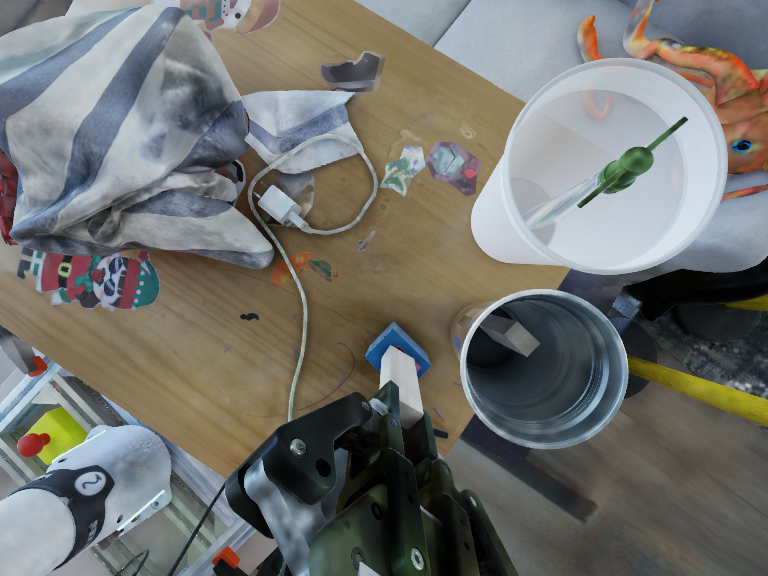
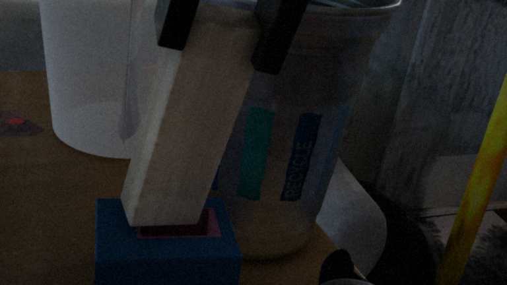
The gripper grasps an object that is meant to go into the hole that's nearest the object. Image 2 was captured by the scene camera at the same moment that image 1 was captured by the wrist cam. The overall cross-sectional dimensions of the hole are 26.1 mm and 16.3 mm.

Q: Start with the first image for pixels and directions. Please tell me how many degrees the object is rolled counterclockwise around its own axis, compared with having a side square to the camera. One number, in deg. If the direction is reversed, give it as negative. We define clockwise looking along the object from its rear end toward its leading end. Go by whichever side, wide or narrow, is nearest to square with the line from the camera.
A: -35
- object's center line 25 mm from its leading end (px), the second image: [177, 154]
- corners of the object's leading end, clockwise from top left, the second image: [119, 197], [185, 197], [197, 225], [129, 227]
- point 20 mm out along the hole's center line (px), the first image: [403, 370]
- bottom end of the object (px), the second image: [158, 211]
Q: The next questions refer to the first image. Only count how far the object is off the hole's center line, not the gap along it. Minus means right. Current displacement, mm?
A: 4.3 mm
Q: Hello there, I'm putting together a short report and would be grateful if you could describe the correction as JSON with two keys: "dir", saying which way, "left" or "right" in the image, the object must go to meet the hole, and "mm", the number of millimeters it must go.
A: {"dir": "right", "mm": 4.3}
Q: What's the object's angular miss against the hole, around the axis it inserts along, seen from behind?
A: 12 degrees counterclockwise
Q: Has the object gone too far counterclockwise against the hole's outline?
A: Yes
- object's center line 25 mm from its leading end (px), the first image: [398, 372]
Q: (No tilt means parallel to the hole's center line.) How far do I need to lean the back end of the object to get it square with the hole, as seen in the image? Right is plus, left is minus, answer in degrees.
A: -2°
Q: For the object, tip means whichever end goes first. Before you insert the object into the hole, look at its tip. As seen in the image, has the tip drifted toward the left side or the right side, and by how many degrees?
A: The left side, 2 degrees
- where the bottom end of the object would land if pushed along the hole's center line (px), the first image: [397, 357]
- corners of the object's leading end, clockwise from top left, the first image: [390, 344], [414, 358], [405, 371], [381, 358]
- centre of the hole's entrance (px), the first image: [402, 363]
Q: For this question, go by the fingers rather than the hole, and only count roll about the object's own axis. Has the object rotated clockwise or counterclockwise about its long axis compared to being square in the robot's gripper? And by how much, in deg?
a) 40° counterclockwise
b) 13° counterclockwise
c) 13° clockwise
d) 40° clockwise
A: b
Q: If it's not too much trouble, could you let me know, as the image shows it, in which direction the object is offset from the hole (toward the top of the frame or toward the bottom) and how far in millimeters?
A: Toward the top of the frame, 5.2 mm
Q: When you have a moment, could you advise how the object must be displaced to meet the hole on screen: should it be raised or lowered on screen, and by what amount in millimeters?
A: Lowered, 5.2 mm
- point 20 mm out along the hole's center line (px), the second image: [182, 173]
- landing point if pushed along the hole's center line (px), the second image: [157, 221]
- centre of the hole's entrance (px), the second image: [177, 222]
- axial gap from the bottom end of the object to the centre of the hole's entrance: 0.0040 m
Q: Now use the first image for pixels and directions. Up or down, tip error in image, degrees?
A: Up 12°
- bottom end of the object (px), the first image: [397, 358]
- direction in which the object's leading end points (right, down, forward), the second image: [-0.32, 0.81, 0.50]
